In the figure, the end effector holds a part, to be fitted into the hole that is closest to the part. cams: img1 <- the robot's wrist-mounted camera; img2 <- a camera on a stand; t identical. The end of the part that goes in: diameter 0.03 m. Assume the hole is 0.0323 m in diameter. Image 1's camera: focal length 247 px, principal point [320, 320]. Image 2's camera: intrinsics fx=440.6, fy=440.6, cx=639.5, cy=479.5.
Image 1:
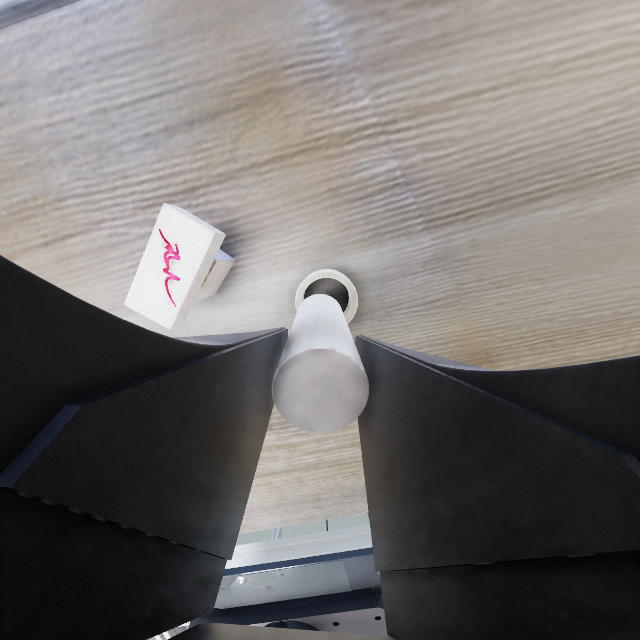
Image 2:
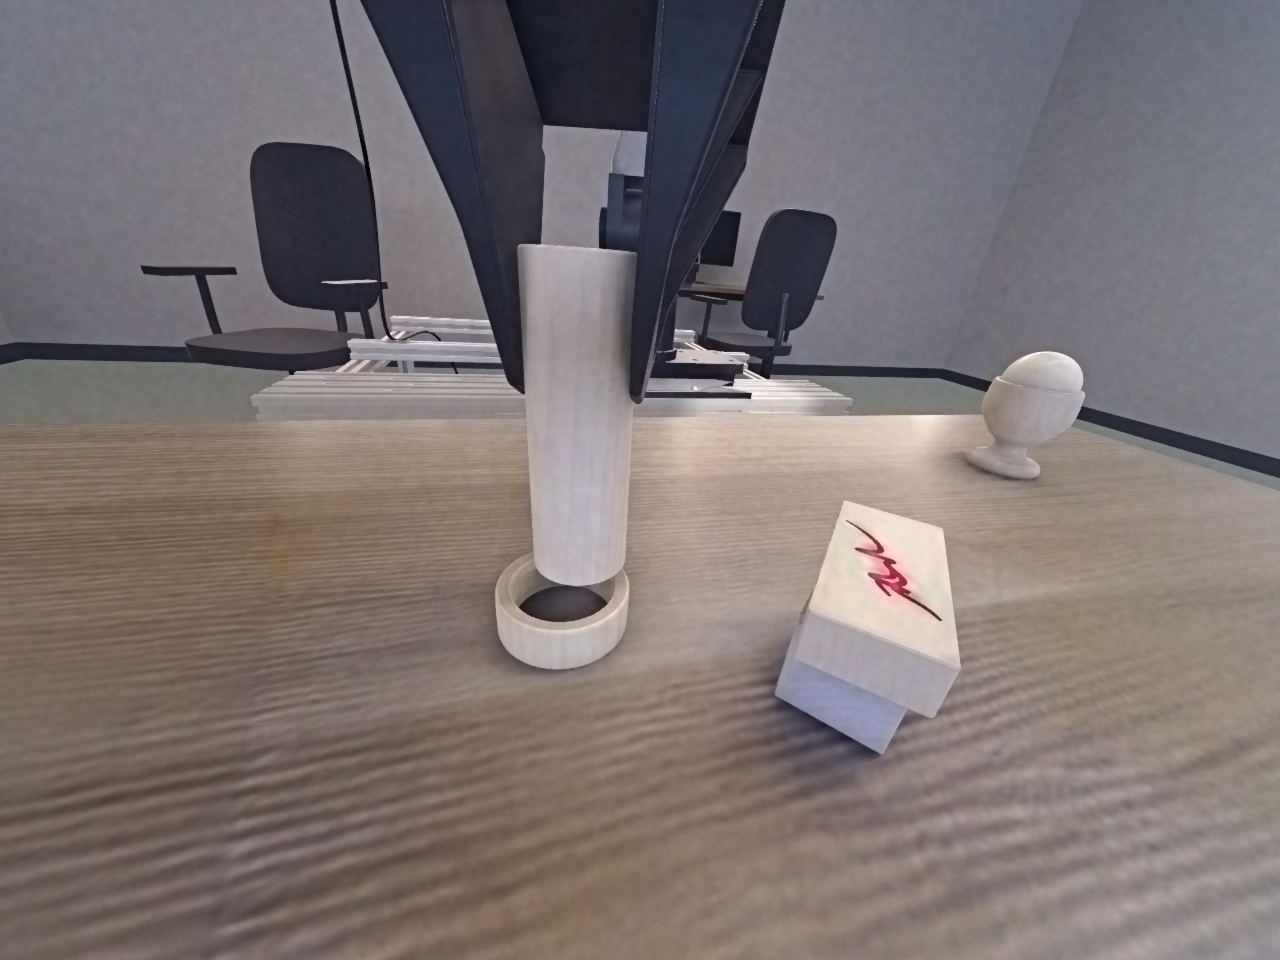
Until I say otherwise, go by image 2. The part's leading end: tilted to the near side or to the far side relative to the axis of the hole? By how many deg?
Near side, 1°
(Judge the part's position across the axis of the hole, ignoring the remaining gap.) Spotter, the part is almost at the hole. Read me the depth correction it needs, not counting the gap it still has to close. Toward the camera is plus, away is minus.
+8 mm
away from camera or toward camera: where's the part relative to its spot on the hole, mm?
away from camera, 8 mm
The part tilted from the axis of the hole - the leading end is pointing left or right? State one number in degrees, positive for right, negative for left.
1
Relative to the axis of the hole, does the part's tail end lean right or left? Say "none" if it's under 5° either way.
none
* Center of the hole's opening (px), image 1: [326, 302]
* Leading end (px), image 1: [319, 316]
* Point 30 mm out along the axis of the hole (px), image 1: [326, 313]
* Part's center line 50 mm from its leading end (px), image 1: [319, 344]
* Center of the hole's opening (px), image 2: [564, 582]
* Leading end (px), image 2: [580, 556]
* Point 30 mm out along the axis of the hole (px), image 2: [564, 501]
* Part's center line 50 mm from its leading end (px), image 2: [580, 412]
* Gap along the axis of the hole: 4 mm
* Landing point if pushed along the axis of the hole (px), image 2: [580, 567]
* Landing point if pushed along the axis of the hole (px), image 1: [320, 314]
